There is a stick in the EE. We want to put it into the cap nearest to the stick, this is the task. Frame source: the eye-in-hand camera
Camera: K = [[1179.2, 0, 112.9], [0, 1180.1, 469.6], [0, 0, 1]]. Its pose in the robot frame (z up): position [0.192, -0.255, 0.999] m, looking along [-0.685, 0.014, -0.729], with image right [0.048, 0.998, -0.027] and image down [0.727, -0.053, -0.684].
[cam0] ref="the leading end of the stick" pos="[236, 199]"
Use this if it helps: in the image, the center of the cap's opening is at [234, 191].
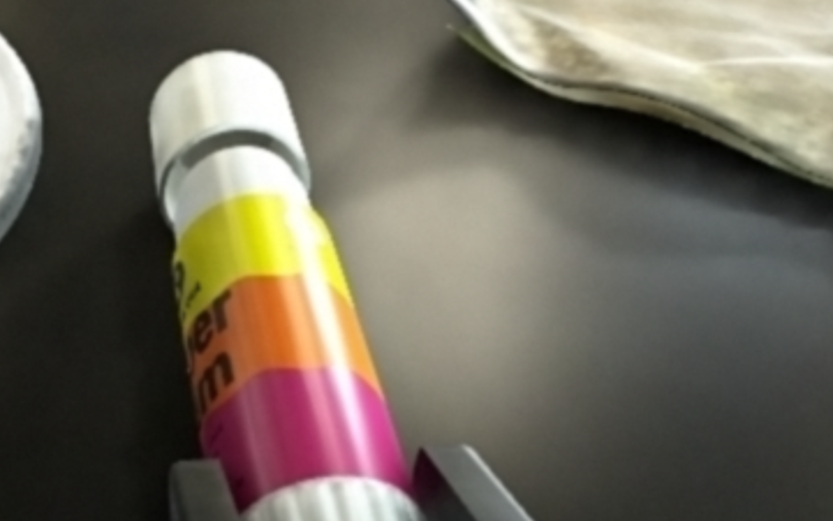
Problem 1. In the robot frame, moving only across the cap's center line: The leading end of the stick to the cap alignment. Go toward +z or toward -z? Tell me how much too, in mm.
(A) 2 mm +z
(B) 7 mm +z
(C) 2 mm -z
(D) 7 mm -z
C
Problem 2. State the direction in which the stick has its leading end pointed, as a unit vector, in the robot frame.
[-1.00, -0.02, -0.01]
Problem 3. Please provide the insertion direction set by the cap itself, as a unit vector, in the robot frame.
[-1.00, 0.00, 0.00]
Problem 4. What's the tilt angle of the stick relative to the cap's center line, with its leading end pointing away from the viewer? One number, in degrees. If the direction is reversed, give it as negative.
0
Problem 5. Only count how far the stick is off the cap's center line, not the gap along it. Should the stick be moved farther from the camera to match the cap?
Yes
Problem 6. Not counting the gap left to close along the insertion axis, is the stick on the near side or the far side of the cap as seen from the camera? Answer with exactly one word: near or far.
near
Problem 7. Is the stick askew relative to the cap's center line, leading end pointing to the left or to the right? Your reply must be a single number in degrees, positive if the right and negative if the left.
-1
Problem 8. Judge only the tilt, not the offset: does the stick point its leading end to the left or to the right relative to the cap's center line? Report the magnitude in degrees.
1 degree left
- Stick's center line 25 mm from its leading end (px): [255, 276]
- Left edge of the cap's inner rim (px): [165, 208]
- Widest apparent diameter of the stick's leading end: 123 px
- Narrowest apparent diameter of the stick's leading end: 102 px
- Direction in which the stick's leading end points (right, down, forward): [-0.07, -0.72, 0.69]
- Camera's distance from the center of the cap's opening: 24.4 cm
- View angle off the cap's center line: 35 degrees
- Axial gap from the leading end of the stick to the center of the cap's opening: 6 mm
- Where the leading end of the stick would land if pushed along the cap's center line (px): [233, 182]
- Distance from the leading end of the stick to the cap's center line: 2 mm
